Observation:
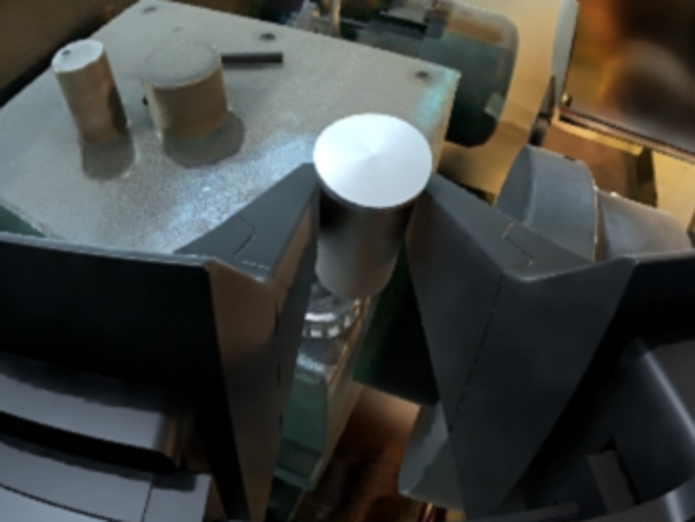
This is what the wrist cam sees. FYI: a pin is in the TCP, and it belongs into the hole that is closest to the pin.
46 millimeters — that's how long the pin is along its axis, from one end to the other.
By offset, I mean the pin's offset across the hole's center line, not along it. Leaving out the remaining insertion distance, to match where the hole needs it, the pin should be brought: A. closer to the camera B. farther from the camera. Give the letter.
B
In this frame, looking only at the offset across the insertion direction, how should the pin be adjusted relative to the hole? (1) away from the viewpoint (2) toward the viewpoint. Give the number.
1
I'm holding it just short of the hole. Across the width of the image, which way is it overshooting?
To the right.
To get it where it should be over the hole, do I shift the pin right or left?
left
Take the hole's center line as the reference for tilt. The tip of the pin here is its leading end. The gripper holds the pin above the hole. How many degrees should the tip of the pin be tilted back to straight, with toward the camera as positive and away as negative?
+5°
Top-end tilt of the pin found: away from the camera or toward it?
The top end is tilted 5° toward the camera.
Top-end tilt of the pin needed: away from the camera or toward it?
The top end needs tilting 5° away from the camera.
